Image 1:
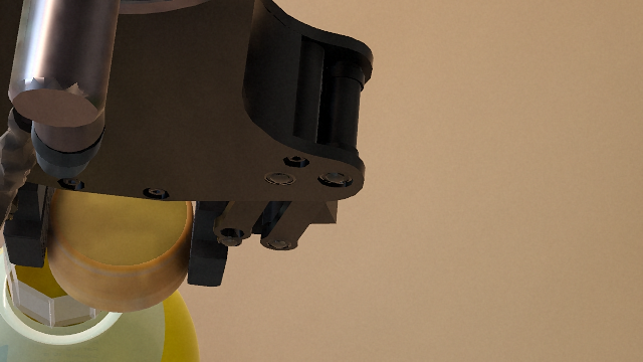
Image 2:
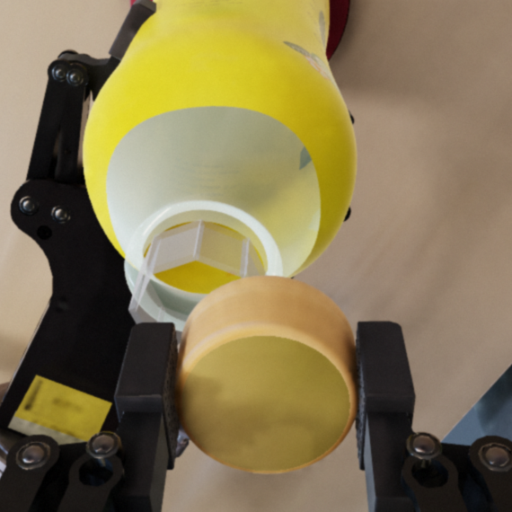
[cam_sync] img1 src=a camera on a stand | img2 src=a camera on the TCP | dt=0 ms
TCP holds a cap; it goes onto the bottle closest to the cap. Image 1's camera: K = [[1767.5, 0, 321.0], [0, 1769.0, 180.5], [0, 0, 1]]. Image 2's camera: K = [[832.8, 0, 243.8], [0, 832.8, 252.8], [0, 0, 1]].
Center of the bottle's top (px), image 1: [61, 251]
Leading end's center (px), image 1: [119, 251]
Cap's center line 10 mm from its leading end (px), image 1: [121, 226]
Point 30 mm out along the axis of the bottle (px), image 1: [59, 185]
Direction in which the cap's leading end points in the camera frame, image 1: [-0.12, 0.56, 0.82]
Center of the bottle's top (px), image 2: [197, 312]
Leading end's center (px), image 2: [267, 350]
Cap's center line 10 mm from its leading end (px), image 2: [266, 383]
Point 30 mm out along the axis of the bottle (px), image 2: [181, 424]
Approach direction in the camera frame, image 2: [0.04, -0.53, 0.85]
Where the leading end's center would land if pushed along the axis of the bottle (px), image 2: [268, 322]
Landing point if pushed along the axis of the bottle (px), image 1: [119, 268]

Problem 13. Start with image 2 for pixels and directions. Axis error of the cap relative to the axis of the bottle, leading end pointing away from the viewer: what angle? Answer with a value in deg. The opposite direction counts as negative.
+5

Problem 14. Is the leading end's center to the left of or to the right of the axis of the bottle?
Right

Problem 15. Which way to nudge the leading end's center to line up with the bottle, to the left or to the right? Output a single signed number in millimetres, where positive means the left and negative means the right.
+13.4

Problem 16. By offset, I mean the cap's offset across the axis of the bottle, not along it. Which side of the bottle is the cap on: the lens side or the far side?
the far side

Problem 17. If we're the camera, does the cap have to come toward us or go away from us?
toward us
